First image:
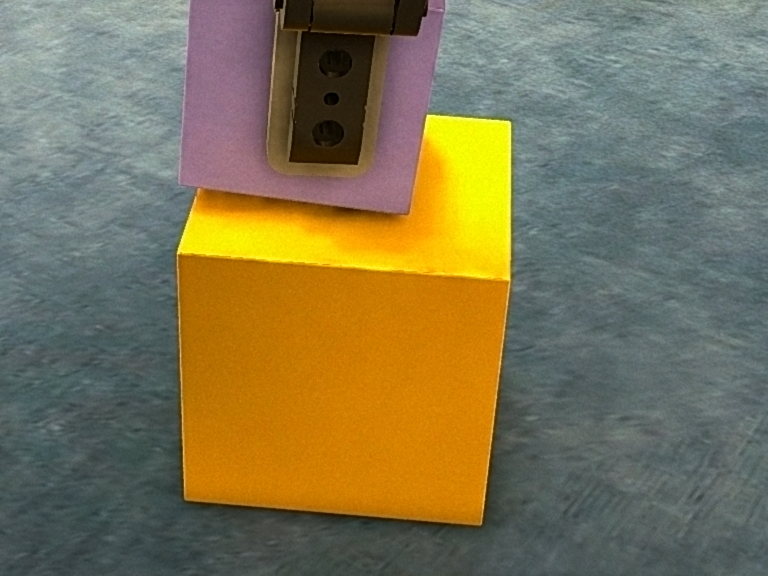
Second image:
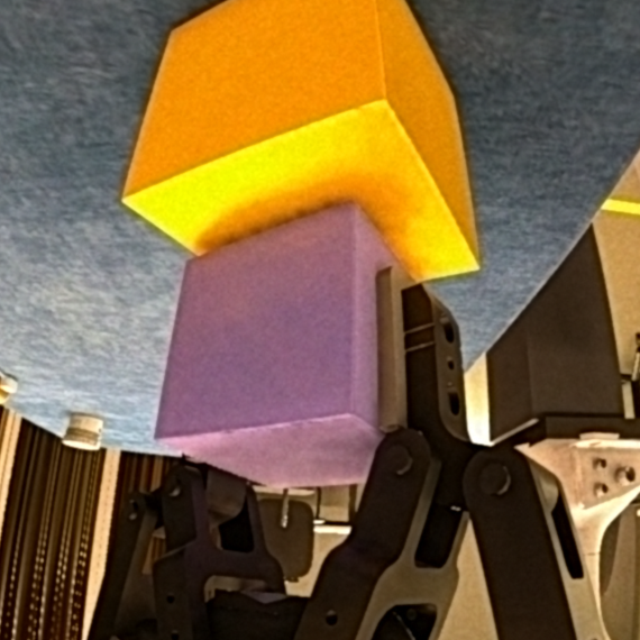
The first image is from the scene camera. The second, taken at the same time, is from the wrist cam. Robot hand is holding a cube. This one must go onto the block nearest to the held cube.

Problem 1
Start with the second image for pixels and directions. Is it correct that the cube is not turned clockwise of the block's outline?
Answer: Yes
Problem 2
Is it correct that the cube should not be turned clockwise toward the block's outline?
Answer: No
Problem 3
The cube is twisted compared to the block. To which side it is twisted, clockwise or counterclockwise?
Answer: Counterclockwise
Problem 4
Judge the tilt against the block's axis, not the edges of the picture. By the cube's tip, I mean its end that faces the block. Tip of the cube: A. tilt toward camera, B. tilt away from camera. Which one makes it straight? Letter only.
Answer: A
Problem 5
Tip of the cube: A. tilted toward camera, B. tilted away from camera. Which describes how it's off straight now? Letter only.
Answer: B
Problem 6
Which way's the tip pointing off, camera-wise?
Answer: Away from the camera.
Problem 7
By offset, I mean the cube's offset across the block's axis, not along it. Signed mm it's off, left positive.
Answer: -1 mm
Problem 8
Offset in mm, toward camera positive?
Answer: -15 mm
